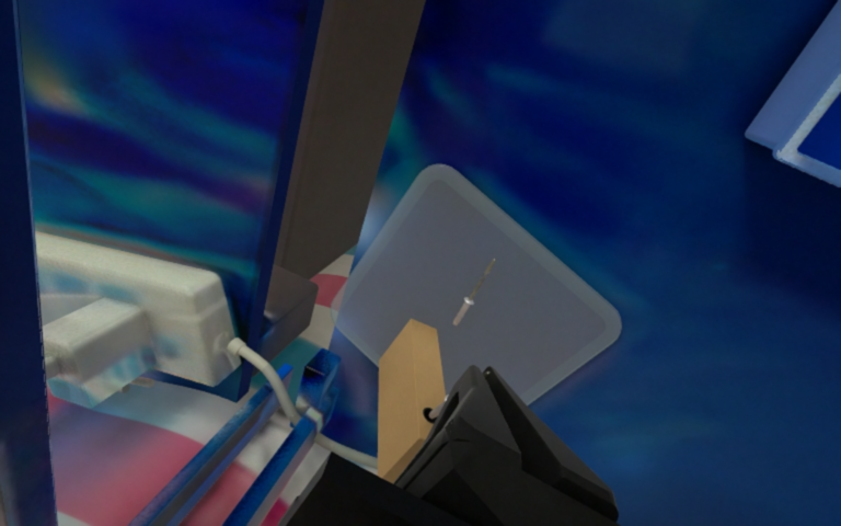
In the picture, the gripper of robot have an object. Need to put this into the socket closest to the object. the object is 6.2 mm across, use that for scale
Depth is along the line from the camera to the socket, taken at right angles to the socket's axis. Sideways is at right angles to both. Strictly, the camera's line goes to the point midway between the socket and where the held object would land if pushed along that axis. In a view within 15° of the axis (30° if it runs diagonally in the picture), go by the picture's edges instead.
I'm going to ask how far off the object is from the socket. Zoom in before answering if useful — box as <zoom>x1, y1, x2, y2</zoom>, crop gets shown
<zoom>360, 370, 470, 480</zoom>
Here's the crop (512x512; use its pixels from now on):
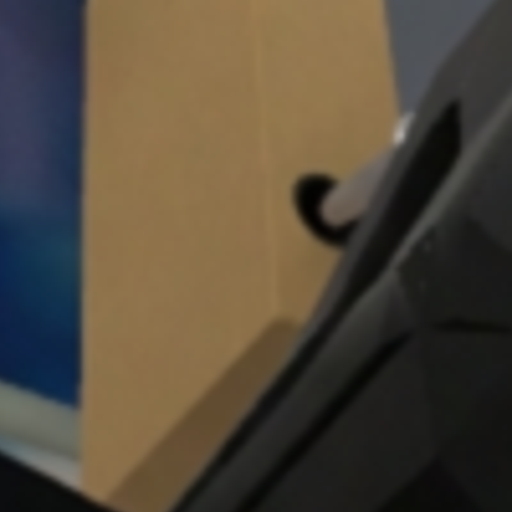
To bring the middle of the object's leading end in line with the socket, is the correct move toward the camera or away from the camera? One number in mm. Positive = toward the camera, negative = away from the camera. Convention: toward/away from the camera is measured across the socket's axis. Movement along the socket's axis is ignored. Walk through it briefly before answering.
Leading end at (329, 214), socket at (330, 210)
Gap along the axis ≈ 2.3 mm
Pushed straight in, it lands at (317, 227)
Its miss has a component of 20.6 px toward the camera
Scale that way ≈ 6.68 px/mm
Offset = 20.6 / 6.68 = 3.1 mm
So: -3.1
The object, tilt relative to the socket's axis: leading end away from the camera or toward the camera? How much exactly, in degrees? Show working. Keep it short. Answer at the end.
If it were straight, the object would be seen about 50° from end-on
It's seen about 38° from end-on
Its back end leans 50 - 38 = 12° toward the camera, so its leading end points away from the camera
So: away, 12°
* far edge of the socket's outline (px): (346, 193)
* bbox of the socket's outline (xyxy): [299, 179, 360, 242]
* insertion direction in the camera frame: [-0.52, 0.72, 0.46]
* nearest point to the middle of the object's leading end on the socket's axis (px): (342, 197)
